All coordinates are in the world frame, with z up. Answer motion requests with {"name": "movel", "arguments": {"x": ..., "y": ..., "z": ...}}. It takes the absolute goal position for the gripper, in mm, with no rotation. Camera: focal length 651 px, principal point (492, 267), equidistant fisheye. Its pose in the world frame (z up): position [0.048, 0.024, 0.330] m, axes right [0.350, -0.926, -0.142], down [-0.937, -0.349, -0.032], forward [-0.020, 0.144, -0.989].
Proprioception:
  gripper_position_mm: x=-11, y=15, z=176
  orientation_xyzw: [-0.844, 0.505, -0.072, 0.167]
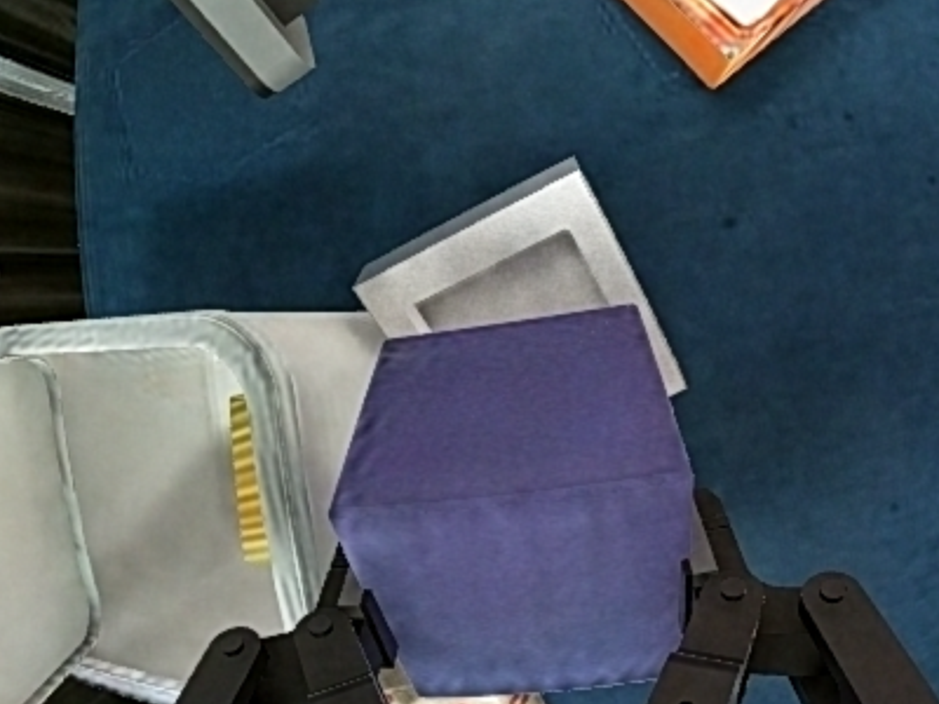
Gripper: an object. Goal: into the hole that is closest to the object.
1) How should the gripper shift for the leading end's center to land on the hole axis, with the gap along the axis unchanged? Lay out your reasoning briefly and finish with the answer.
Now at x=-11, y=15, z=176
Move by x=-9, y=-5, z=-5
x: -11 - 9 = -20
y: 15 - 5 = 10
z: 176 - 5 = 171
=> {"name": "movel", "arguments": {"x": -20, "y": 10, "z": 171}}
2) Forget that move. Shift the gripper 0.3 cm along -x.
{"name": "movel", "arguments": {"x": -14, "y": 15, "z": 176}}
